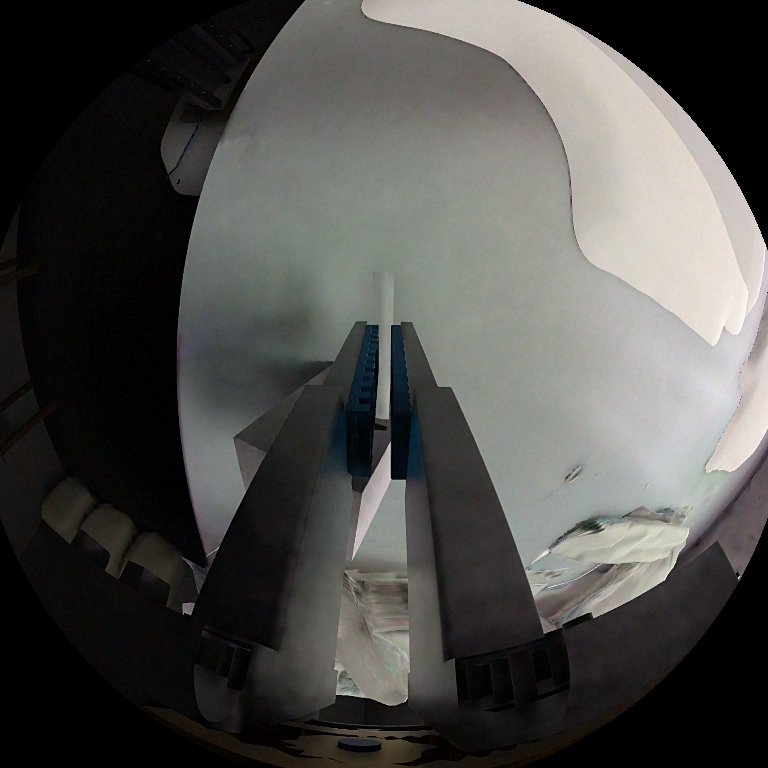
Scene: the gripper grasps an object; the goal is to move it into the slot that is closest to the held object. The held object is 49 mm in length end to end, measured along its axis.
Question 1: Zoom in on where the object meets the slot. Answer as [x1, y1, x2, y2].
[310, 320, 430, 440]
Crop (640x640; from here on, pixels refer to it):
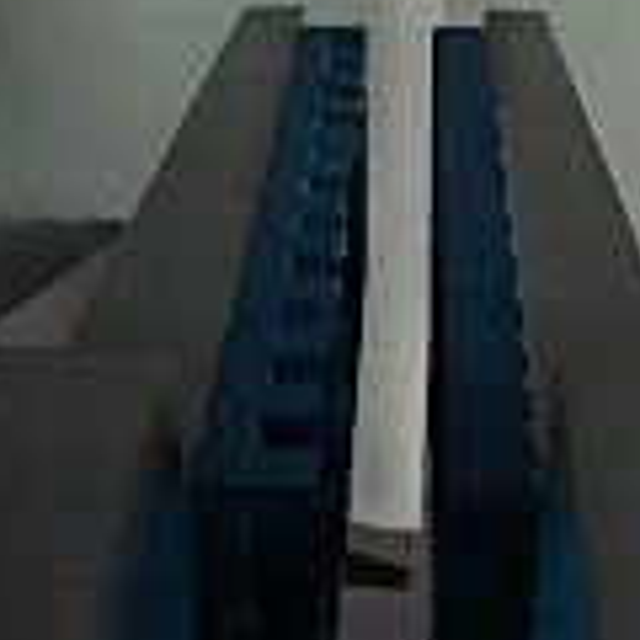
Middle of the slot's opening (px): [344, 567]
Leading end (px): [383, 524]
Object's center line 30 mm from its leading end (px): [385, 55]
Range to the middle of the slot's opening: 9.7 cm
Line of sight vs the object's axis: 67 degrees
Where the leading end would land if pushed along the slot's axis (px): [377, 557]

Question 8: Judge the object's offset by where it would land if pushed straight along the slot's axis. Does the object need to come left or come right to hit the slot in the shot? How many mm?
Left, 2.0 mm

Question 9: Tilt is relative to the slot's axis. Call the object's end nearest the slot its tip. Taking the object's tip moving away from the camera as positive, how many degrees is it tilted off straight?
-10°

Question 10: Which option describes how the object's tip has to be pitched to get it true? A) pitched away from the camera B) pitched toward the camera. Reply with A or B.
A

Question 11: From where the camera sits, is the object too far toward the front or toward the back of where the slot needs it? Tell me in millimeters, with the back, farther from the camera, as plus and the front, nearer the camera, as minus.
+1.7 mm

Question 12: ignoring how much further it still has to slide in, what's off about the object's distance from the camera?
it's too far

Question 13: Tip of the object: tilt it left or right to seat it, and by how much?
Left by 9°
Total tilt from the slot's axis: 14 degrees
